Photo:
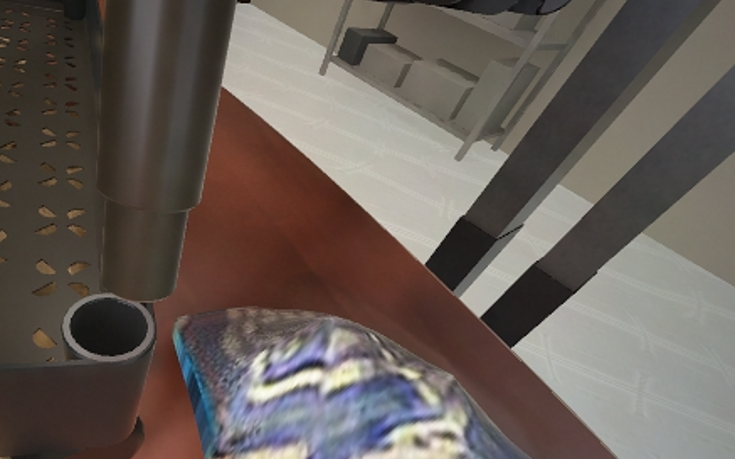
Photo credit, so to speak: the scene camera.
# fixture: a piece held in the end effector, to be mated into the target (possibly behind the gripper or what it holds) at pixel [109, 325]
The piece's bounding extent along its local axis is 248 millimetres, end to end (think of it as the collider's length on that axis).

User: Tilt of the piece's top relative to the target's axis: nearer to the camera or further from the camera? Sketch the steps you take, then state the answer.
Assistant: If it were straight, the piece would be seen about 46° from end-on
It's seen about 60° from end-on
Its top leans 60 - 46 = 14° further from the camera, so its lower end points nearer to the camera
So: Further

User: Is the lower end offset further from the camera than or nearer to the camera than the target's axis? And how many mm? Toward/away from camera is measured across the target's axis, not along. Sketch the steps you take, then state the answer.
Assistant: Lower end at (138, 283), target at (109, 325)
Gap along the axis ≈ 9.6 mm
Pushed straight in, it lands at (134, 318)
Its miss has a component of 9.6 px further from the camera
Scale that way ≈ 3.88 px/mm
Offset = 9.6 / 3.88 = 2.5 mm
So: 2.5 mm further
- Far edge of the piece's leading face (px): (139, 266)
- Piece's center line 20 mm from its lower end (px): (151, 175)
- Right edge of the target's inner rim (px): (146, 328)
